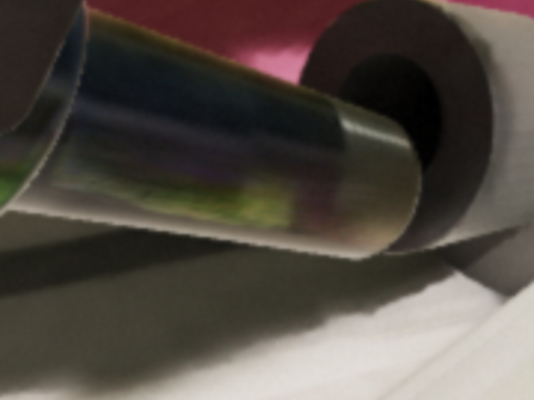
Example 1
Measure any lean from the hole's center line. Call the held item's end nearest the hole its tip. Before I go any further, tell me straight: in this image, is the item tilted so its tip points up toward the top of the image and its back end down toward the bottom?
No
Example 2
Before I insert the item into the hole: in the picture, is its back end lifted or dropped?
Lifted
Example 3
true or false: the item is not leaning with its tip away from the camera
true
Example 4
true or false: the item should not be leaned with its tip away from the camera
false
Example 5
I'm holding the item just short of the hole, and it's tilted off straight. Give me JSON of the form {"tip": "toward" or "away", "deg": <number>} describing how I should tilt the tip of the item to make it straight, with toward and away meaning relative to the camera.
{"tip": "away", "deg": 1.9}
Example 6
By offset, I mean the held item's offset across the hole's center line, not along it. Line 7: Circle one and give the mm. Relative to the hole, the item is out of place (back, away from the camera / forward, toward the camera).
Forward, toward the camera, 2.5 mm
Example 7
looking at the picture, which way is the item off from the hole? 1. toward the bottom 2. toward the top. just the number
1
